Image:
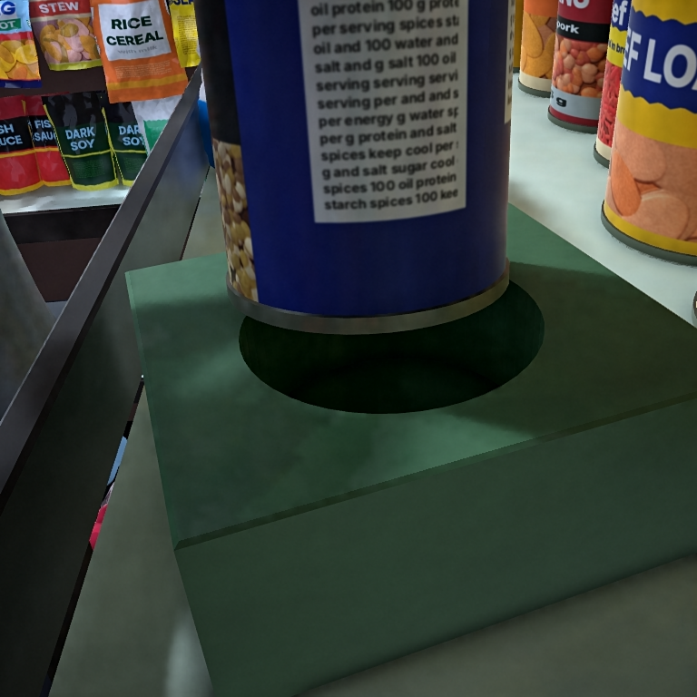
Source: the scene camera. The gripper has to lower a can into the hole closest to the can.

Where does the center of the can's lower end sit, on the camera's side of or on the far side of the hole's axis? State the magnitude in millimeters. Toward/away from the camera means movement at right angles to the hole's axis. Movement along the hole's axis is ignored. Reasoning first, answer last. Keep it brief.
Leading end at [367, 277], hole at [389, 320]
Gap along the axis ≈ 5.2 mm
Pushed straight in, it lands at [368, 301]
Its miss has a component of 20.7 px away from the camera
Scale that way ≈ 2.62 px/mm
Offset = 20.7 / 2.62 = 7.9 mm
Final answer: far side, 7.9 mm
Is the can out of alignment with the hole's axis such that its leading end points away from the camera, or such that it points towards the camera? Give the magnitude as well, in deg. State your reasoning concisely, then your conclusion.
Leading end at [367, 277]
30 mm back along its center line: [359, 114]
If it were straight, that would be at [356, 118]
The difference has a component of 6.3 px away from the camera
At about 1.61 px/mm, that's 6.3 / 1.61 = 3.9 mm
Its upper end leans asin(3.9 / 30) = 7° that way, so its leading end points towards the camera
Final answer: towards, 7°
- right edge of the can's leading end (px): [507, 270]
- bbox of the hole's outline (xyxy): [239, 255, 544, 413]
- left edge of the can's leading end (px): [229, 283]
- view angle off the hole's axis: 59°
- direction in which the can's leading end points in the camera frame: [0.06, 0.90, 0.42]
